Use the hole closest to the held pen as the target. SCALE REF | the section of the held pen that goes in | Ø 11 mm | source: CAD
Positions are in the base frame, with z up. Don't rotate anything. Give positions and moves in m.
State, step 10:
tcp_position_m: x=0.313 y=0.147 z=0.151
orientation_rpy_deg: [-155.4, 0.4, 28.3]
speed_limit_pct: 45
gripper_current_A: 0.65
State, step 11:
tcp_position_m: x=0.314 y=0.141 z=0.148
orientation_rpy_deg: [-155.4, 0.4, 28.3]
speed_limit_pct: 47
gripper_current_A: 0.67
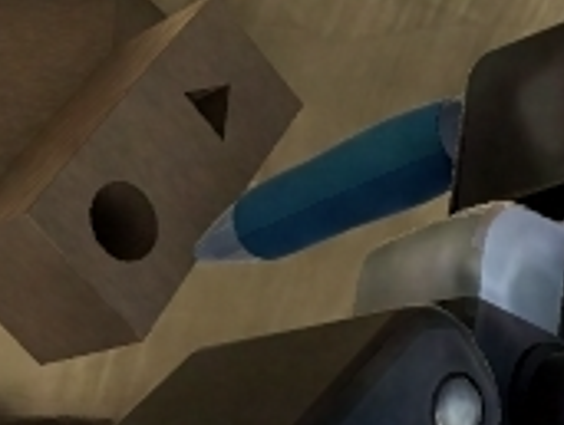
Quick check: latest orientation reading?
[-155.4, 0.4, 28.3]
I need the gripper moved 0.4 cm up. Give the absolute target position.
x=0.314 y=0.141 z=0.152
